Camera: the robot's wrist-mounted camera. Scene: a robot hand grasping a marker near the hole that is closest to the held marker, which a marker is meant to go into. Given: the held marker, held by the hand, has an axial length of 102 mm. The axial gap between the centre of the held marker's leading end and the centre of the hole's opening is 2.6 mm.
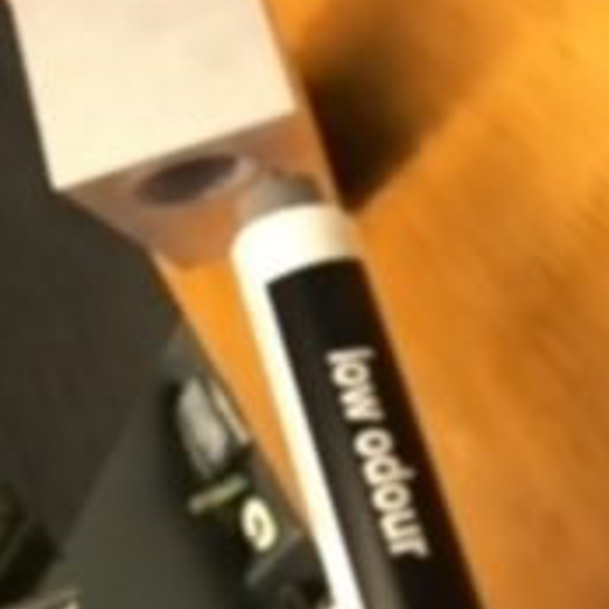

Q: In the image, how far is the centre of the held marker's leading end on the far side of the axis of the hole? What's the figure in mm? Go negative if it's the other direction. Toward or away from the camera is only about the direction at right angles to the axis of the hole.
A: -2.2

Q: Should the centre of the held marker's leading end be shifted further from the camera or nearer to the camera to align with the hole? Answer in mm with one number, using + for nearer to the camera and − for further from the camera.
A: -2.2

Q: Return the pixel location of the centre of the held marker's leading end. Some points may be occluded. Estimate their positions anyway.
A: (271, 171)

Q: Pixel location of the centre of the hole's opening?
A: (194, 181)

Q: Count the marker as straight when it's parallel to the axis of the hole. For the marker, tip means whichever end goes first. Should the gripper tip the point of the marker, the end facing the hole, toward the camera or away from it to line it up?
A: Toward the camera

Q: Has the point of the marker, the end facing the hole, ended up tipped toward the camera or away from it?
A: Away from it

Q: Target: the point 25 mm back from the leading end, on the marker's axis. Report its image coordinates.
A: (318, 317)

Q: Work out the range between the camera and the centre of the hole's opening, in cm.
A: 14.9 cm

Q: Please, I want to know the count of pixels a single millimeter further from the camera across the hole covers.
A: 2.2

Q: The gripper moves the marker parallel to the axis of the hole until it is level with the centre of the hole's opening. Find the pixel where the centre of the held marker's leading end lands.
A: (266, 156)
